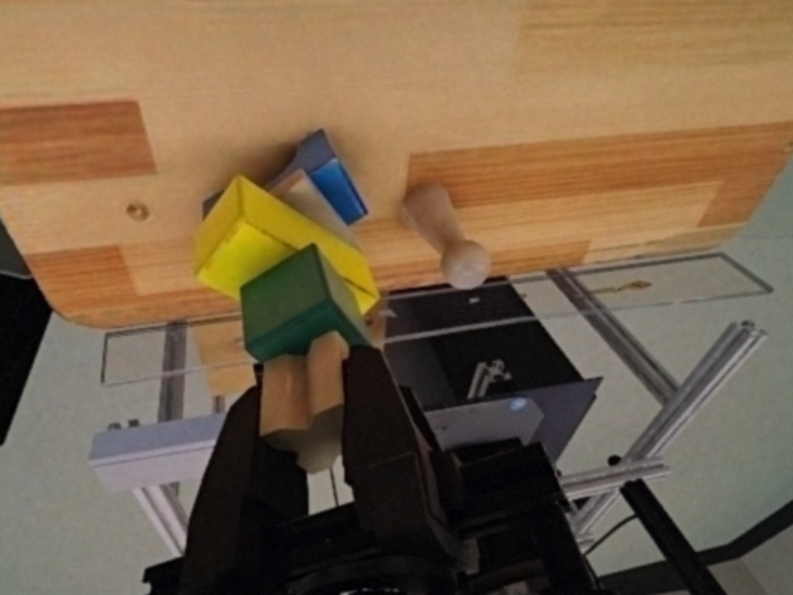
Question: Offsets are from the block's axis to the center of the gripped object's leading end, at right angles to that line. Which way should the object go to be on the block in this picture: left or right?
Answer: left
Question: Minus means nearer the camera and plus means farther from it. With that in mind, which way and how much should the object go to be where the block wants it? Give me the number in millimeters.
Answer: -4.2 mm
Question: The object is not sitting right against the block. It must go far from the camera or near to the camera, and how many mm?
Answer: Near to the camera, by 4.2 mm.
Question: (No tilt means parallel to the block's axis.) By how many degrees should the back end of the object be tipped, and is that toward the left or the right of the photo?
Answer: 8°, toward the right.
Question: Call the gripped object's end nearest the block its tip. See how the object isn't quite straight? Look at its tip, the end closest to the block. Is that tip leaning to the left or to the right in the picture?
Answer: Right
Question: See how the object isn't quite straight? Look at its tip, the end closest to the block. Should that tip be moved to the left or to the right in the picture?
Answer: Left
